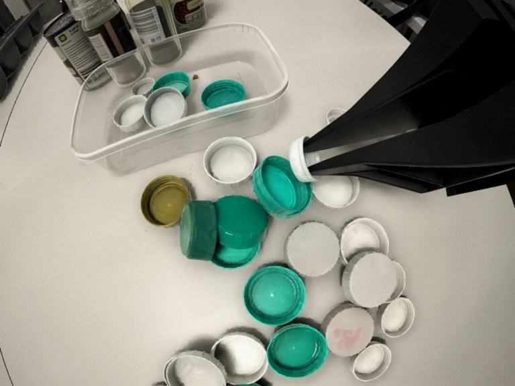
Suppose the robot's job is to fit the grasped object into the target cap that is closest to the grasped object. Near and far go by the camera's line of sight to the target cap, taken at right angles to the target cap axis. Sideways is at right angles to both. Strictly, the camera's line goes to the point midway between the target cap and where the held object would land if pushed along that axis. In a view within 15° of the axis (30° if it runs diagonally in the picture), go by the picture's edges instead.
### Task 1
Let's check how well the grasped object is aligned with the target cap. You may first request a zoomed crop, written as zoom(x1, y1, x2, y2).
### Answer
zoom(220, 130, 360, 270)
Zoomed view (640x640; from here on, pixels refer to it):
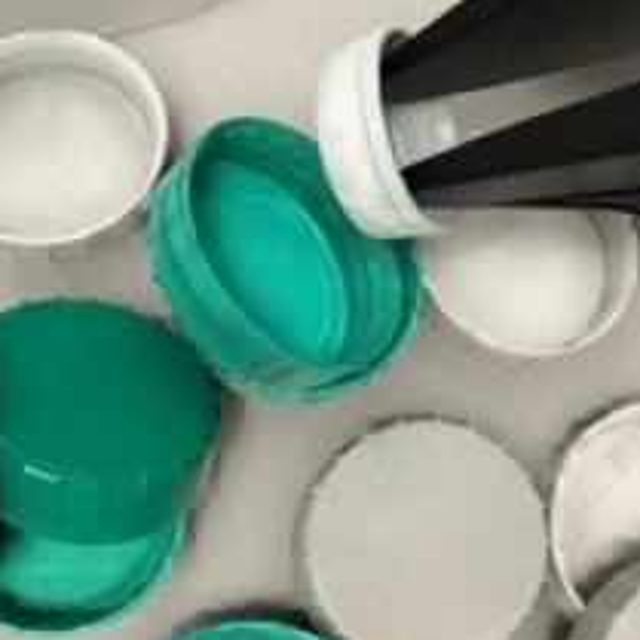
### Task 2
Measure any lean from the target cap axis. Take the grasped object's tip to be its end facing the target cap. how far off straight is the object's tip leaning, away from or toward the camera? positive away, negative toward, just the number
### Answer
-7°
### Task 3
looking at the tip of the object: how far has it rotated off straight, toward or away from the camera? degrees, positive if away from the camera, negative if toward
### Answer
-7°
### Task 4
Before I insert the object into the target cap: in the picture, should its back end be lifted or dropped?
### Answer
Lifted
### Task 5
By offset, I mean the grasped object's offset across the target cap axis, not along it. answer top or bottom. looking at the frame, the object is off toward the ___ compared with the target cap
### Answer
top
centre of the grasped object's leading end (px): [355, 145]
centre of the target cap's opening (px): [302, 237]
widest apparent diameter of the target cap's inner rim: 269 px
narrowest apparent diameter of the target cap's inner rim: 164 px
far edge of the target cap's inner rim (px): [362, 192]
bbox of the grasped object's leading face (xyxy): [307, 51, 396, 240]
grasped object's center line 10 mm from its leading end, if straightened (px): [408, 106]
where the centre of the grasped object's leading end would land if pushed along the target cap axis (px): [278, 201]
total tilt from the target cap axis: 21°
